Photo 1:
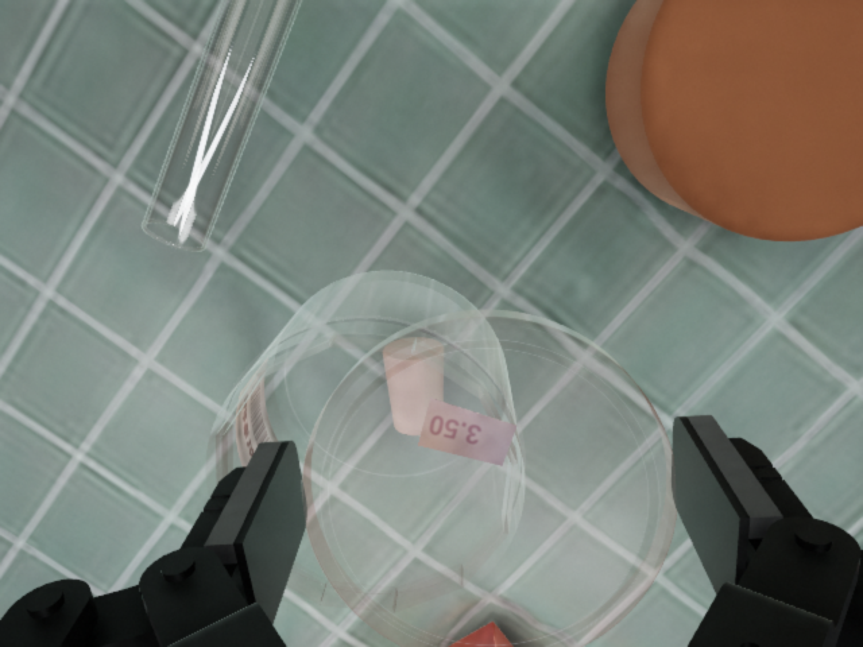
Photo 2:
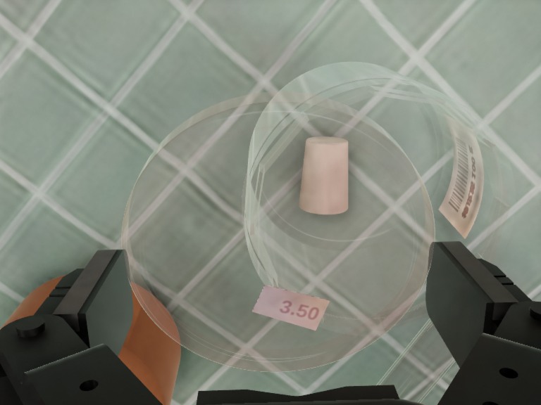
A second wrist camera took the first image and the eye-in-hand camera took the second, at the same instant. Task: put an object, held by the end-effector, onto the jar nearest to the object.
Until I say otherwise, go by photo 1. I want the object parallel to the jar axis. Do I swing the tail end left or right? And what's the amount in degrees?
Right, 1 deg

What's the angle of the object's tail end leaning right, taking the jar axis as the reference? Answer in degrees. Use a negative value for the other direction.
-1

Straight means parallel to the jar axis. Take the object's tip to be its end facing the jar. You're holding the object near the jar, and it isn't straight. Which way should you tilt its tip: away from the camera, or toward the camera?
toward

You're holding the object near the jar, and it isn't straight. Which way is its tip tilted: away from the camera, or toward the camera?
away

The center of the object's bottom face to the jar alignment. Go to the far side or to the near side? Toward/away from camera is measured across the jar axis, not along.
Far side

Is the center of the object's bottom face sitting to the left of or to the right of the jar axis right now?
Right
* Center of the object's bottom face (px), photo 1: (485, 483)
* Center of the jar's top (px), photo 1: (364, 485)
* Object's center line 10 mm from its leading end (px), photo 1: (486, 503)
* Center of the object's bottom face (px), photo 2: (277, 236)
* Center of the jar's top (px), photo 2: (379, 221)
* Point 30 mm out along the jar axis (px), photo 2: (407, 269)
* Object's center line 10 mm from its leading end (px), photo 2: (279, 255)
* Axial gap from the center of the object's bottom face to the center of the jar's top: 5.2 mm
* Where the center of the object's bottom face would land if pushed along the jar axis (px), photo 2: (277, 229)
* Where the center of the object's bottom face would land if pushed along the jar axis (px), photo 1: (485, 472)
